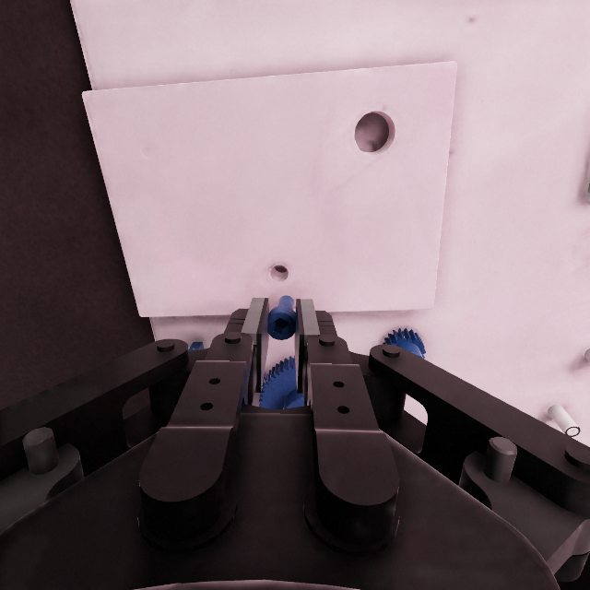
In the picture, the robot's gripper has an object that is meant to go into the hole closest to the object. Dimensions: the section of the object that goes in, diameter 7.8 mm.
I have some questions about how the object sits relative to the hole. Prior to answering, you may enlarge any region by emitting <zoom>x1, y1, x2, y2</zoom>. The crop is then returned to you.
<zoom>230, 230, 350, 350</zoom>
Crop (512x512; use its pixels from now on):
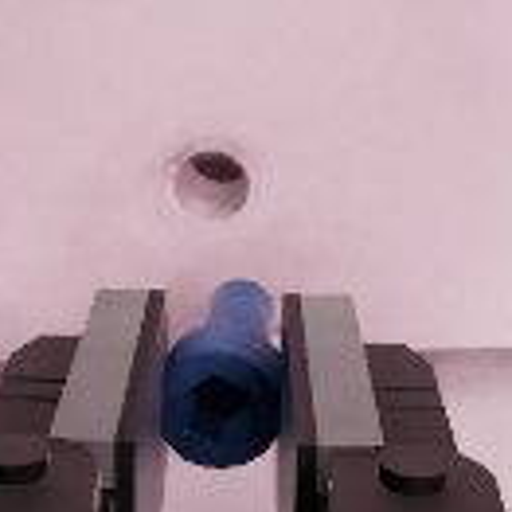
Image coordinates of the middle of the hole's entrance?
(210, 187)
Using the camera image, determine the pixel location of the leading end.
(241, 311)
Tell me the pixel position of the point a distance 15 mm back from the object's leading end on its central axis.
(229, 363)
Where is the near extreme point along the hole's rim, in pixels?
(218, 153)
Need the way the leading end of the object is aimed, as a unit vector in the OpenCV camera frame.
[0.06, -0.33, 0.94]
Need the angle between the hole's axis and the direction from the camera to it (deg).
21.9
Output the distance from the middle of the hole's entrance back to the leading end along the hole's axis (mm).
10.3
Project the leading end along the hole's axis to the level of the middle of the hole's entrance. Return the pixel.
(249, 272)
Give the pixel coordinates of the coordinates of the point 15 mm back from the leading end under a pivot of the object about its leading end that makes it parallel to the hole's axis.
(228, 374)
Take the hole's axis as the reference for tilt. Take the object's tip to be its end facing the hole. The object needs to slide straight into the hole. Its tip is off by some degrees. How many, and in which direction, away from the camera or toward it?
4.6 degrees, away from the camera.
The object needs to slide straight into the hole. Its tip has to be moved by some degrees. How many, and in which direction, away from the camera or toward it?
4.6 degrees, toward the camera.
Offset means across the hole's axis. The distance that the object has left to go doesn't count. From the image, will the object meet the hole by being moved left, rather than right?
Yes
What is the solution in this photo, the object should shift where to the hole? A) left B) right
A
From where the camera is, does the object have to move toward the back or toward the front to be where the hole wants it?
front
